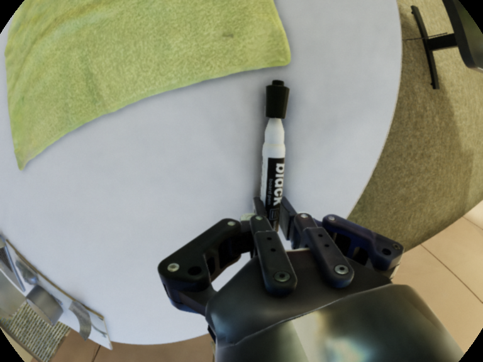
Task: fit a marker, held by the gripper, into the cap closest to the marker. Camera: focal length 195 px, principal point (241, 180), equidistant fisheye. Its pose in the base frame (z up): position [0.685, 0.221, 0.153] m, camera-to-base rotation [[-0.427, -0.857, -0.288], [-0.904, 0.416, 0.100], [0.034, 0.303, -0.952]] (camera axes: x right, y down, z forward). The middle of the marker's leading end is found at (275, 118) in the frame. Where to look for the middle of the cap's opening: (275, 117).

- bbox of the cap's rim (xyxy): [265, 116, 284, 118]
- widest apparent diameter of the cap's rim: 20 px
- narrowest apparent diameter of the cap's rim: 1 px
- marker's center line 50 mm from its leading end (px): (271, 182)
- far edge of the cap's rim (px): (275, 117)
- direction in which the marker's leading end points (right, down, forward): [0.02, -0.95, -0.30]

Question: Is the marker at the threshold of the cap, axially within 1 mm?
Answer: yes
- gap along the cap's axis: 0.0008 m
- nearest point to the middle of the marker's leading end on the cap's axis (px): (275, 118)
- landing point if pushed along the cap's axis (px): (275, 117)

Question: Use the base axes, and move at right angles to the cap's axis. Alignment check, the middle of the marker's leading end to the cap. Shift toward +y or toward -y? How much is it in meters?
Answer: +y, 0.0001 m

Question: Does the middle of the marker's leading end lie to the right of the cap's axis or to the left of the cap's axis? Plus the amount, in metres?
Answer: right, 0.0001 m

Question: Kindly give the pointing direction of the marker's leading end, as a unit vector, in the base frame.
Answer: [0.90, -0.44, -0.01]

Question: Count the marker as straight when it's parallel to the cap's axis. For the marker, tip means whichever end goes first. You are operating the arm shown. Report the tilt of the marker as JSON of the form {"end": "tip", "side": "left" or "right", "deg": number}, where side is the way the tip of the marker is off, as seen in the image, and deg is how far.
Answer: {"end": "tip", "side": "left", "deg": 3.3}

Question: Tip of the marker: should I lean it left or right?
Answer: Right.

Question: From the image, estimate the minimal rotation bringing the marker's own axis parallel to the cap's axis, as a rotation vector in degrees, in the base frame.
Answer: [0, 0, -3]

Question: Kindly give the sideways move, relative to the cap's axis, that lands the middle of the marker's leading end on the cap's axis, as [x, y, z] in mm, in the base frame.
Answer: [0.1, 0.1, 0.1]
